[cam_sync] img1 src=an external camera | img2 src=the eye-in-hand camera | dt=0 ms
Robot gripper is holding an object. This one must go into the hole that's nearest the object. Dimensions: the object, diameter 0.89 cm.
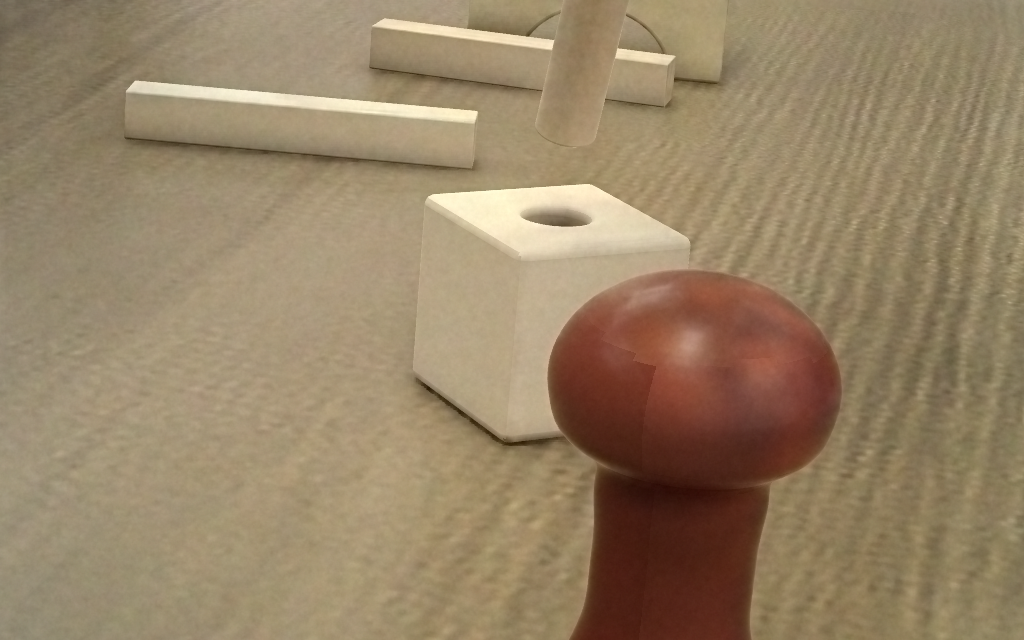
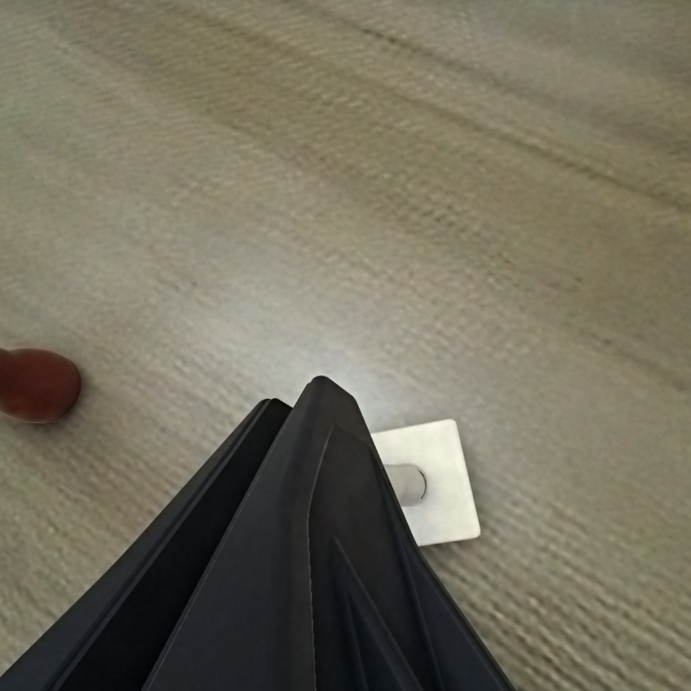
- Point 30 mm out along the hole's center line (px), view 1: (574,10)
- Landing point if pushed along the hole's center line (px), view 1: (557,215)
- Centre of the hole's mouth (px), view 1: (556,214)
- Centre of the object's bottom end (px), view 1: (564,132)
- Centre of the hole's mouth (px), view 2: (408,485)
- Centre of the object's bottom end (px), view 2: (406,485)
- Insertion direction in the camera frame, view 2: [0.12, 0.25, 0.96]
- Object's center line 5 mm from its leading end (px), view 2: (399,485)

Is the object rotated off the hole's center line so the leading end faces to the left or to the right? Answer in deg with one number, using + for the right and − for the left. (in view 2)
17

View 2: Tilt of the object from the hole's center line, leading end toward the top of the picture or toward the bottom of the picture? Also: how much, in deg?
Up, 1 degree
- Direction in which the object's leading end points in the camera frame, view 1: [-0.19, 0.81, 0.55]
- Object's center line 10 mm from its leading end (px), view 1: (579,71)
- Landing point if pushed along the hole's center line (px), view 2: (407,485)

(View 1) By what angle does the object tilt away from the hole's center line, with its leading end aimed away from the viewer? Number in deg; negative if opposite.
15

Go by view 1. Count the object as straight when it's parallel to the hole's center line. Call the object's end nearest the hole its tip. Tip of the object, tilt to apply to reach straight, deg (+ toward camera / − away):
15°
